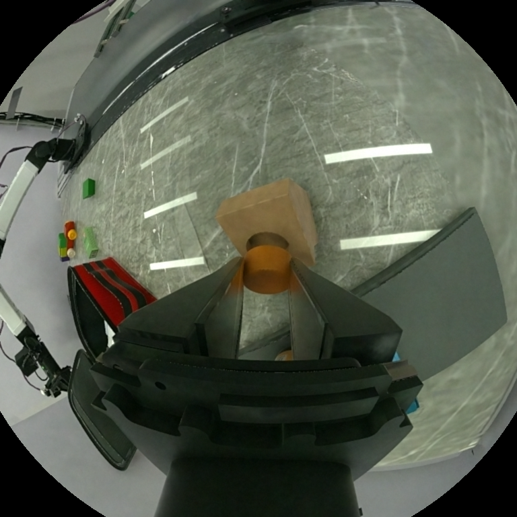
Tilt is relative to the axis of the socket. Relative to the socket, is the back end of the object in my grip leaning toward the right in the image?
Yes
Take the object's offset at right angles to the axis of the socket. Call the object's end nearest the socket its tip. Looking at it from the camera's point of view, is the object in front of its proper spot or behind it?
front
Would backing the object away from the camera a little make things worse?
No
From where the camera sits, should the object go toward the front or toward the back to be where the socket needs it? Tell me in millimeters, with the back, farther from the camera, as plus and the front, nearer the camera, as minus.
+6.1 mm
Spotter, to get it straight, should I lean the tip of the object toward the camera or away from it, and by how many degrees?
Away from the camera, 5°
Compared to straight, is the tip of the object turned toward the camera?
Yes
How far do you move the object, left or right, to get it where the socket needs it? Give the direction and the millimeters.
1.2 mm left
